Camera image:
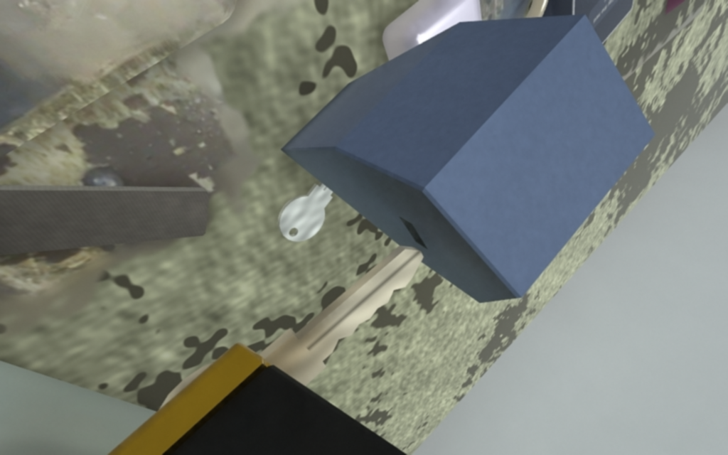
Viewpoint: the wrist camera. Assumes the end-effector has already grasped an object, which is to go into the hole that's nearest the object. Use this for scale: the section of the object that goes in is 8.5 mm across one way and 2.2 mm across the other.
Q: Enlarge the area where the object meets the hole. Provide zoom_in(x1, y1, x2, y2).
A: zoom_in(310, 200, 500, 390)
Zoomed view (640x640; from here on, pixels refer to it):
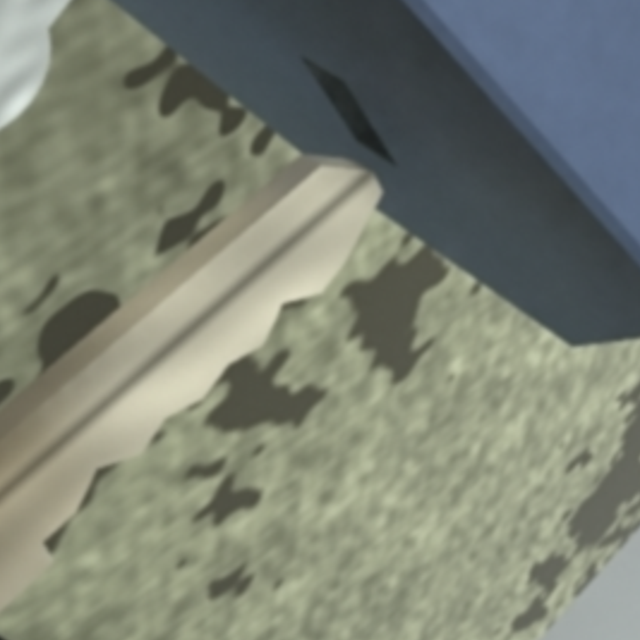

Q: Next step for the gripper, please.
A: Tilt the object's tail end 6 deg right and 7 deg farther from the camera, pivoting on its leading end. Roll it 11 deg clockwise, as seen from its tail end. Shift the object 3.4 mm left and 5.5 mm farther from the camera. Then slide it straight in.
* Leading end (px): (365, 171)
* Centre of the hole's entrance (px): (351, 113)
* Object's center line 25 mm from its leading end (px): (72, 428)
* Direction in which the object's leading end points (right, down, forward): [0.76, -0.62, 0.22]
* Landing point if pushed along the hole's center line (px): (399, 132)
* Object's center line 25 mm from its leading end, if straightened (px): (106, 458)
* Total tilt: 9 deg
